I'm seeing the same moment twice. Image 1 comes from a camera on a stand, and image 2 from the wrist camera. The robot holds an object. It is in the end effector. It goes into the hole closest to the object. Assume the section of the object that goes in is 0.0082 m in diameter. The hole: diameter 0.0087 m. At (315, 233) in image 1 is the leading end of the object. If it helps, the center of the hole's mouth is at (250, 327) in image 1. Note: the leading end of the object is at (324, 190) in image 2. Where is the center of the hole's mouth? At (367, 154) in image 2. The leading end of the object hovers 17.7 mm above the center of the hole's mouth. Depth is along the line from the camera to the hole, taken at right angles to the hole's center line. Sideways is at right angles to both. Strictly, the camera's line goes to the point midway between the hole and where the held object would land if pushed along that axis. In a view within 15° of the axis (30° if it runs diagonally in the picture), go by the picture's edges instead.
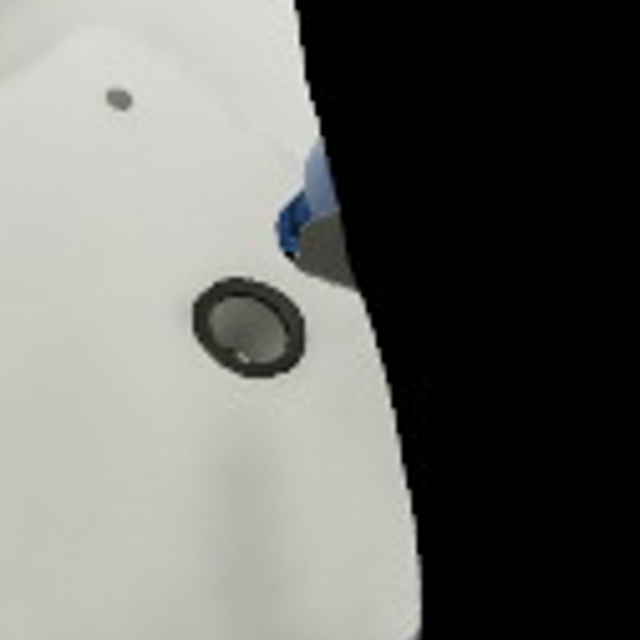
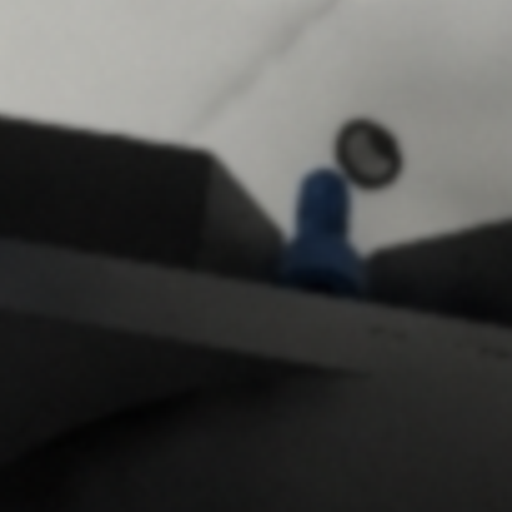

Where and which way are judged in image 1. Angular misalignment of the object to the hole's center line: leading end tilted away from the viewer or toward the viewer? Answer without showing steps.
Away
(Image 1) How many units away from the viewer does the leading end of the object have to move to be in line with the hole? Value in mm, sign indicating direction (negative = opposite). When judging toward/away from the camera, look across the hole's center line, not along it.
0
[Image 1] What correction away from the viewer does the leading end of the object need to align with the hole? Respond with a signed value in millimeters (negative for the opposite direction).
0
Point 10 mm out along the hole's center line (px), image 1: (284, 273)
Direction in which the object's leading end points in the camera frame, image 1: [-0.34, 0.00, 0.94]
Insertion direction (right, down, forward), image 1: [-0.44, 0.43, 0.79]
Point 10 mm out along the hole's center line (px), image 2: (342, 174)
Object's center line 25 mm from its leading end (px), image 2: (319, 288)
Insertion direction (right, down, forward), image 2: [0.53, -0.20, 0.82]
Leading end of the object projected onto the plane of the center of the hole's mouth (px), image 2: (370, 155)
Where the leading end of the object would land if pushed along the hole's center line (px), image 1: (252, 332)
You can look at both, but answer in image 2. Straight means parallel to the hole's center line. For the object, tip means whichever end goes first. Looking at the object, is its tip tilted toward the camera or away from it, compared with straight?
away
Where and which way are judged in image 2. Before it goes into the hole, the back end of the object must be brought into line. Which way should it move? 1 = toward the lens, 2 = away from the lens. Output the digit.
2
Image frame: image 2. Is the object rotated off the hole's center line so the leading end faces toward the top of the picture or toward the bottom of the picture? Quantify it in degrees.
Up, 23.9 degrees
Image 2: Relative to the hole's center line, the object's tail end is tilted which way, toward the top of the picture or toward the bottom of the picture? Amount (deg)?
Down, 23.9 degrees
